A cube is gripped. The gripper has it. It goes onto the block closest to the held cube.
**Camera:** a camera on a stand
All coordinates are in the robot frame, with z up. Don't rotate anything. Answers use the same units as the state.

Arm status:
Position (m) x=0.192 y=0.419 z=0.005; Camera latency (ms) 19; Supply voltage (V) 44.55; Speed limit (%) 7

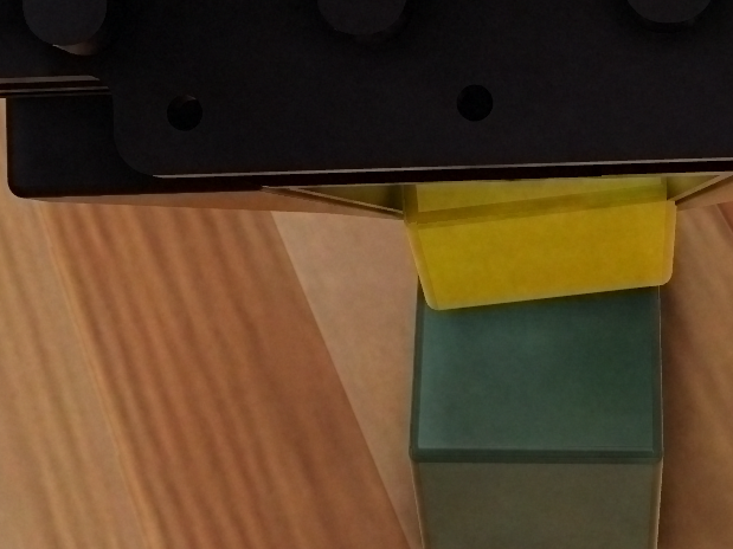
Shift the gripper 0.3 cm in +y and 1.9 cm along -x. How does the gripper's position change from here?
x=-0.019 y=0.003 z=0.000
